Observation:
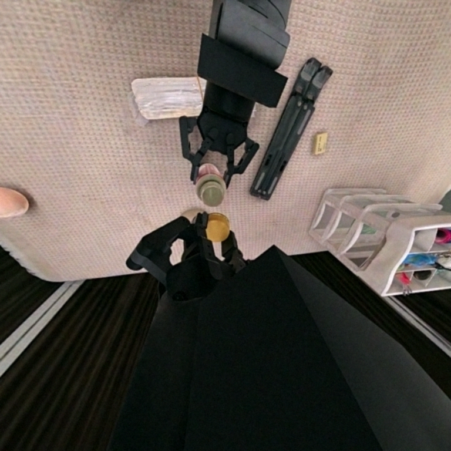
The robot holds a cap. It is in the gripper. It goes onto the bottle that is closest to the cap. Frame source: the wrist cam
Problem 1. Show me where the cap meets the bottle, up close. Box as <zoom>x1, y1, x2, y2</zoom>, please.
<zoom>160, 170, 260, 270</zoom>
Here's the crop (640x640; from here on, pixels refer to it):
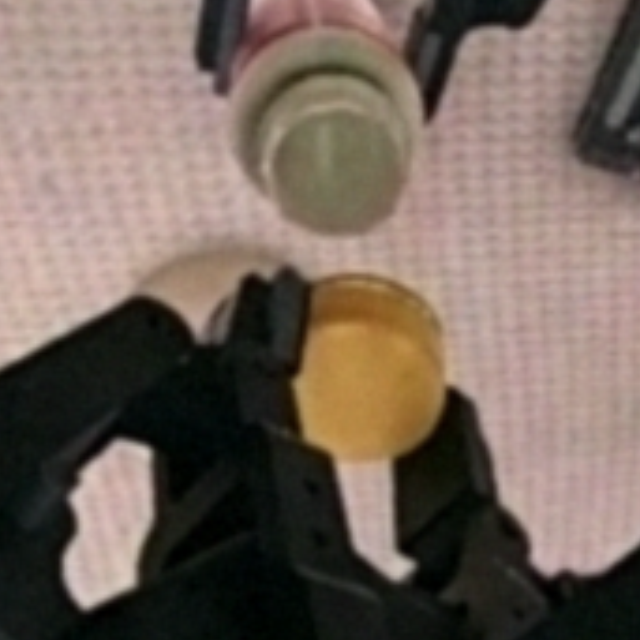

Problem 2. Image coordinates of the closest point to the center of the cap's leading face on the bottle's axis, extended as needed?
[344, 221]

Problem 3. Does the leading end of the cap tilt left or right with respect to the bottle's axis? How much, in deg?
10° right

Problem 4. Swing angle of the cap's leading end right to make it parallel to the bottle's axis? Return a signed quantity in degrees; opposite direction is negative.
-10

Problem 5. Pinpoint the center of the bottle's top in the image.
[336, 175]

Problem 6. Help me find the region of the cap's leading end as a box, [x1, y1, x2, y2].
[270, 272, 446, 416]

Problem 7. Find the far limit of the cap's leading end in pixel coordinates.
[370, 416]

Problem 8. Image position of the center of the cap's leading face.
[358, 348]

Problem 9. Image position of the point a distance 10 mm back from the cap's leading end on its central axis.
[354, 375]

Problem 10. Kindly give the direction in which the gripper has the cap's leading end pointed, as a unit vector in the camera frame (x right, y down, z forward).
[0.03, -0.59, 0.80]

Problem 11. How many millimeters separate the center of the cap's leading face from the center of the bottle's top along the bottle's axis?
Unclear from this far: about 14 to 37 mm. A closer look would settle it.

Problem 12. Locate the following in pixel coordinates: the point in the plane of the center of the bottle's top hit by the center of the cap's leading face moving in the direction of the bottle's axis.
[349, 292]

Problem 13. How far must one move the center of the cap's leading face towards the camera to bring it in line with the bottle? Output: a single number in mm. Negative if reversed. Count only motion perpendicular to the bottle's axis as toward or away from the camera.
+30.9

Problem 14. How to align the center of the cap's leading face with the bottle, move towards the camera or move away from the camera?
towards
